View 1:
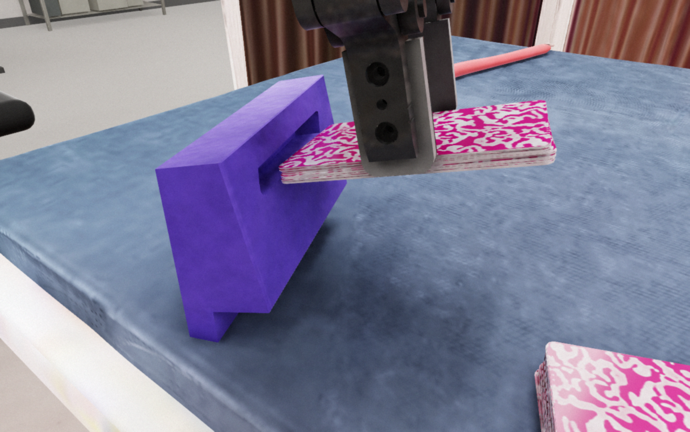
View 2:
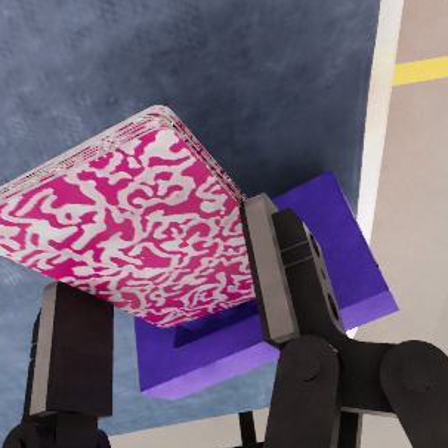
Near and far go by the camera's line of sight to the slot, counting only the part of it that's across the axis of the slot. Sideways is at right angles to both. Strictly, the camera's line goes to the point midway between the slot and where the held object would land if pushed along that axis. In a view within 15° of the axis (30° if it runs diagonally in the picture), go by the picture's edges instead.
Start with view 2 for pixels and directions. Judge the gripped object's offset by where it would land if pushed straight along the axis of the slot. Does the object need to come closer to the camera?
Yes.
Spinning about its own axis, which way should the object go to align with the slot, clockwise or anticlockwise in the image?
It should go anticlockwise.
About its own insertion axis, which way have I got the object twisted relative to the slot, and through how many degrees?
Clockwise, through 4 degrees.
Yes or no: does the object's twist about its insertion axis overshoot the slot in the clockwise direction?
Yes
